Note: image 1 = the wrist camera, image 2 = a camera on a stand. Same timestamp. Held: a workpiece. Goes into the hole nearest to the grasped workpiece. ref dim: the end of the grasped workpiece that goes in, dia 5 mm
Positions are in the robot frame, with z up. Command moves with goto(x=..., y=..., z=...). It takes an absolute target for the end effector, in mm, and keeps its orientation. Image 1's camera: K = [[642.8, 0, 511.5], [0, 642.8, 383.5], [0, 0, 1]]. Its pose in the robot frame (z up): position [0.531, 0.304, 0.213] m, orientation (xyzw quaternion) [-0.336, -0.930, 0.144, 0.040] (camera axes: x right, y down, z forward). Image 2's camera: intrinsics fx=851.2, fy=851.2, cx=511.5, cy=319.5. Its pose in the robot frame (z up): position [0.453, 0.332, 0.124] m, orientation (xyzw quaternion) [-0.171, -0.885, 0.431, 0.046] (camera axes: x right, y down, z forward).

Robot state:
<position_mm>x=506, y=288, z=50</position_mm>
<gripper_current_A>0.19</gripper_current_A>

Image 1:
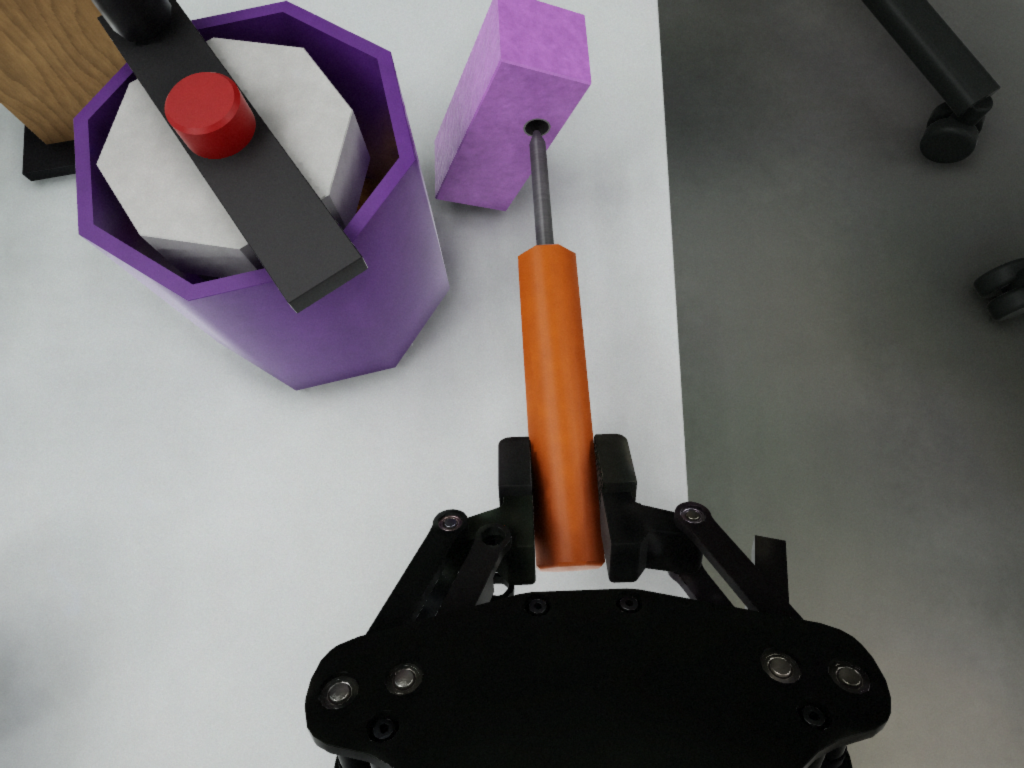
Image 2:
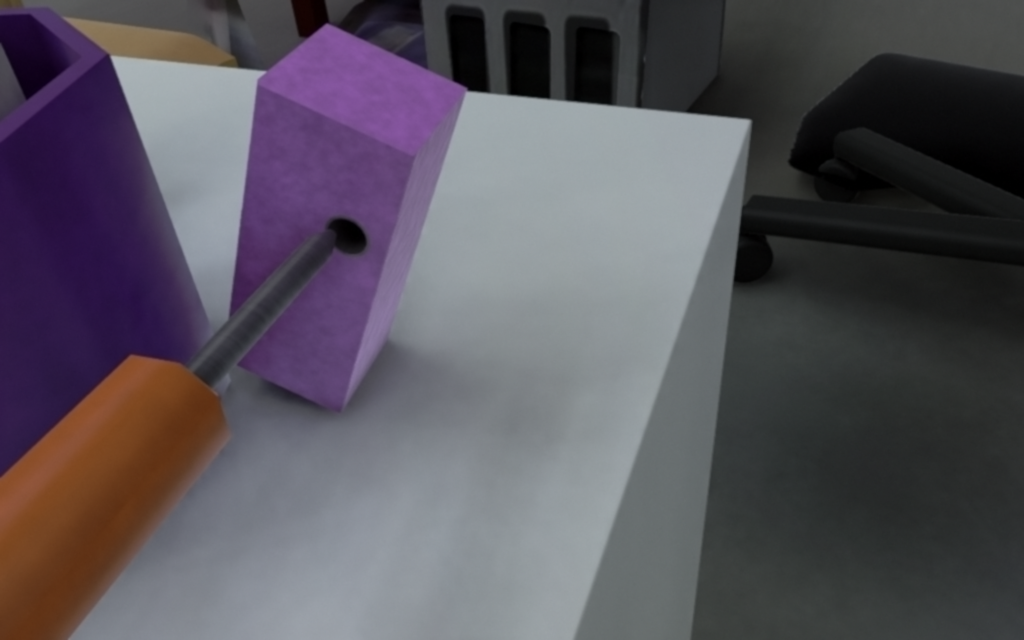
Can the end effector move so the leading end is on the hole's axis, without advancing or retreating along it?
goto(x=506, y=288, z=47)
